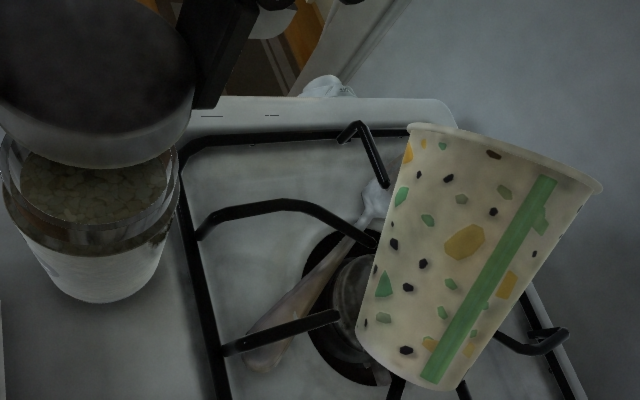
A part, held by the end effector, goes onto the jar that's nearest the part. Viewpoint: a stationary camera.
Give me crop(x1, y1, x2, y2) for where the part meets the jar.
crop(0, 0, 390, 390)
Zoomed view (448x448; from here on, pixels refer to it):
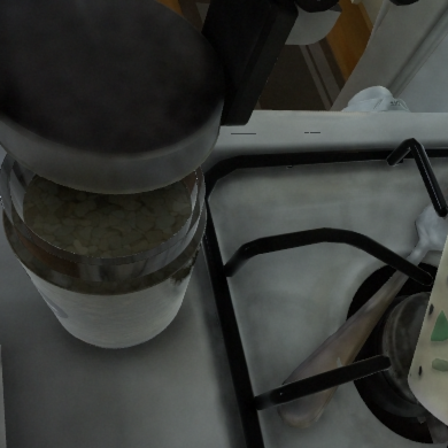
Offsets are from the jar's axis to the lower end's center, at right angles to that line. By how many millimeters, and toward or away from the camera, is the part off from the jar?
17.2 mm away from the camera.
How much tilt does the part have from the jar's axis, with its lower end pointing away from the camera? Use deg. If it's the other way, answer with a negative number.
-1
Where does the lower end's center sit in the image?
(114, 105)
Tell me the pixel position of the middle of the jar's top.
(111, 181)
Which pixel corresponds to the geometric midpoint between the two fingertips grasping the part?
(107, 104)
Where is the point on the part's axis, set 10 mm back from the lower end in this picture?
(111, 75)
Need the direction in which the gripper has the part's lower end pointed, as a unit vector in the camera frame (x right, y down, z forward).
[-0.42, 0.40, 0.81]
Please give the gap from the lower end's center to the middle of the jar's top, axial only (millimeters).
3.8 mm
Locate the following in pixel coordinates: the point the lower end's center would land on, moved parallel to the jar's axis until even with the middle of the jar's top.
(114, 116)
